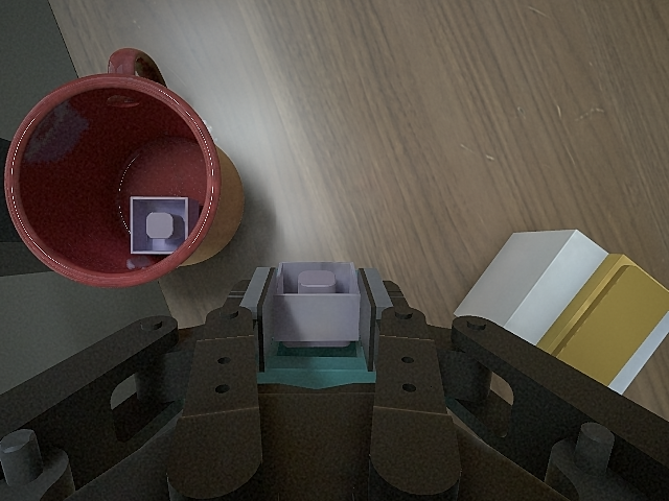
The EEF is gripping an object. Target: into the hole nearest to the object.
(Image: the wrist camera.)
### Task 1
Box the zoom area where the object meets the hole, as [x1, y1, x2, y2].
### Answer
[240, 250, 410, 420]
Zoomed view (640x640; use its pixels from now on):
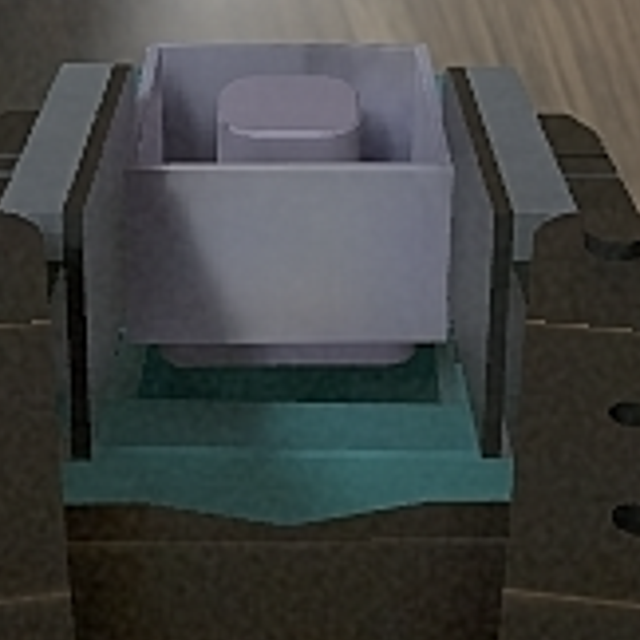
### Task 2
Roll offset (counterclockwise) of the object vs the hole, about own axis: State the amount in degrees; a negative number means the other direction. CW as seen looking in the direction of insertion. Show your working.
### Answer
Across its leading end, its midline runs from (166, 298) to (408, 297)
Matched to the hole, that would run from (166, 296) to (409, 299)
So it's rolled about 2° counterclockwise
Answer: 2
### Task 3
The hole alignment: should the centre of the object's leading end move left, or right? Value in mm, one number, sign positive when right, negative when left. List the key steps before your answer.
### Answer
Leading end at (288, 297), hole at (289, 312)
Gap along the axis ≈ 2.0 mm
Pushed straight in, it lands at (287, 314)
Its miss has a component of 1.7 px left
Scale that way ≈ 9.04 px/mm
Offset = 1.7 / 9.04 = 0.2 mm
Answer: 0.2
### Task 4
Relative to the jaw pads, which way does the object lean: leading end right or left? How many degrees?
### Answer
0°
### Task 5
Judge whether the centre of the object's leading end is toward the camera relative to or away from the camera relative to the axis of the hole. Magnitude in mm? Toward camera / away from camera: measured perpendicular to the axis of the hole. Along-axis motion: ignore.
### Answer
toward, 0.4 mm
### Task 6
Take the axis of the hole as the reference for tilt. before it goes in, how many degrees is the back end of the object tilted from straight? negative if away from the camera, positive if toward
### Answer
+3°
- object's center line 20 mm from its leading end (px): (289, 133)
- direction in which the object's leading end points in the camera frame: [-0.02, 0.94, 0.35]
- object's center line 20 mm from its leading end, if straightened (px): (290, 129)
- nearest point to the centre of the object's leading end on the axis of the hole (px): (289, 296)
